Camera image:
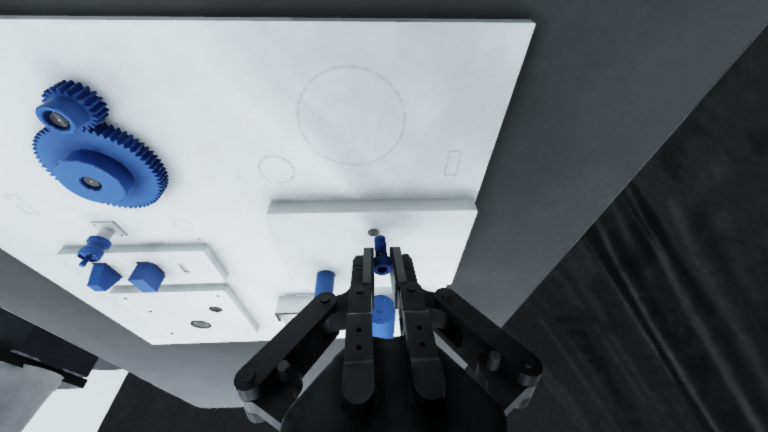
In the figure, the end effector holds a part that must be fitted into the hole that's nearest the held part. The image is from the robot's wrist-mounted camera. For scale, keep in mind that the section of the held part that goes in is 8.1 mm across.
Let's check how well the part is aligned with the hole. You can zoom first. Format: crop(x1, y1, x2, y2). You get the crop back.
crop(320, 200, 420, 300)
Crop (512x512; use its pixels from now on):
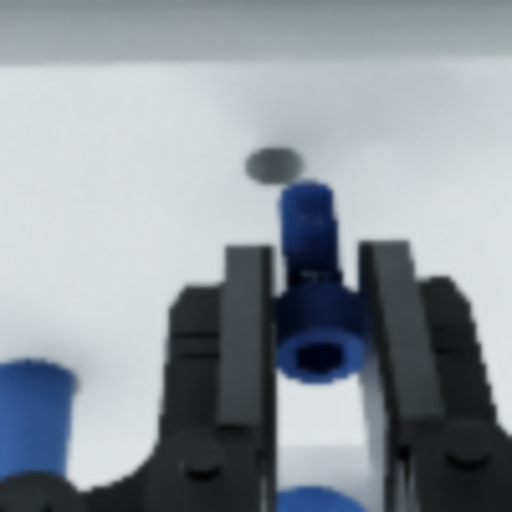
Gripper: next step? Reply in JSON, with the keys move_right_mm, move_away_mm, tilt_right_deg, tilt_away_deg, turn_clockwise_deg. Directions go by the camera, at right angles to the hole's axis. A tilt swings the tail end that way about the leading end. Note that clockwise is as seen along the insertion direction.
{"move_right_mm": -4.4, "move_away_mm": 2.3, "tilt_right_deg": -2, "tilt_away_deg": 3, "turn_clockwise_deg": 0}
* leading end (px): (305, 196)
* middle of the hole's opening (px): (274, 167)
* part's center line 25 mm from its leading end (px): (319, 338)
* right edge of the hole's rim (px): (305, 166)
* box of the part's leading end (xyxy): [277, 177, 334, 215]
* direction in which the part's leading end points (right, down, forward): [-0.08, -0.69, 0.72]
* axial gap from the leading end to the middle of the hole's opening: 7.5 mm
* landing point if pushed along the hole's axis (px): (304, 156)
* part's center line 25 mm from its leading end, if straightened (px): (311, 344)
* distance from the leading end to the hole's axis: 4.9 mm
